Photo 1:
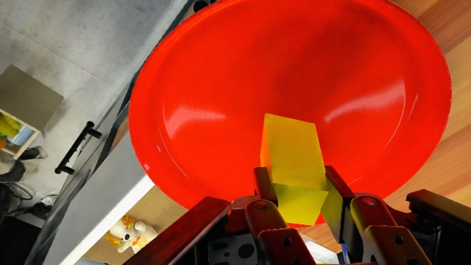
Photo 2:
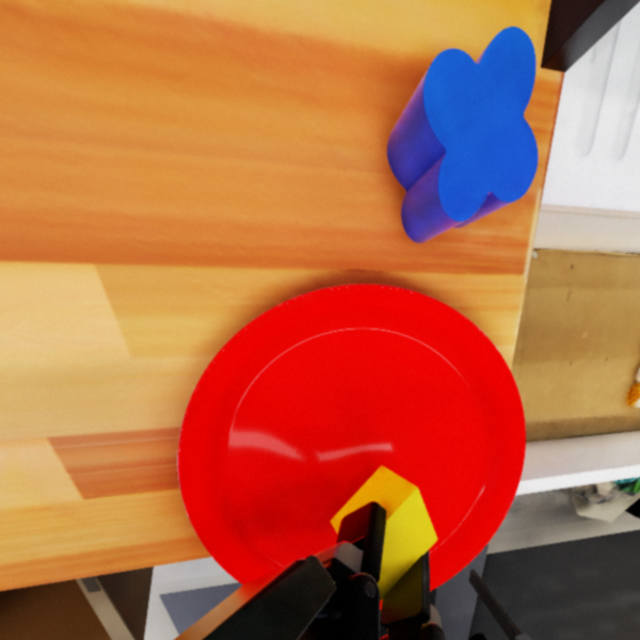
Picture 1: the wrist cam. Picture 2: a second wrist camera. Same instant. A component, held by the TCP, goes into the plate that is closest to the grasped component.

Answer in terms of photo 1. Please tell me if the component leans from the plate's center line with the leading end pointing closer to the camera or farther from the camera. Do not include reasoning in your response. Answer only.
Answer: Closer

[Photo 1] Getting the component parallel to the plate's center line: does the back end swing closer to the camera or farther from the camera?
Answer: Closer

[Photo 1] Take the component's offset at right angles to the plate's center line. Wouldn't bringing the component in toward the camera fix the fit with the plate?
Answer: No

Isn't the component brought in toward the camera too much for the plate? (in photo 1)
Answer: Yes

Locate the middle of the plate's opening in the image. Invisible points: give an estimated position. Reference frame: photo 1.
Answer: [285, 143]

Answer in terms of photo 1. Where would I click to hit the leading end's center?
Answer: [285, 140]

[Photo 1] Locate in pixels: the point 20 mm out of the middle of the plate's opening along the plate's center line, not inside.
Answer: [289, 168]

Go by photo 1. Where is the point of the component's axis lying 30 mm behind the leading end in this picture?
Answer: [293, 188]

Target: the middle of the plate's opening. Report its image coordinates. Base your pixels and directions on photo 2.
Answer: [375, 493]

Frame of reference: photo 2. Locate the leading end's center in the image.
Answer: [366, 514]

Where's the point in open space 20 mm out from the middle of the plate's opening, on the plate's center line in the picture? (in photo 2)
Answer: [384, 512]

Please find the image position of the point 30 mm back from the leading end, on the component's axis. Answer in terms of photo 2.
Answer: [388, 538]

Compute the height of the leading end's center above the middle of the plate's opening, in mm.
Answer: 8.0 mm

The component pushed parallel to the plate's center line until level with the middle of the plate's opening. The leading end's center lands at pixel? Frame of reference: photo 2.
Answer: [363, 507]

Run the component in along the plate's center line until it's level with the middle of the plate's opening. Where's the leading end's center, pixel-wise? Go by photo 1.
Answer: [284, 131]
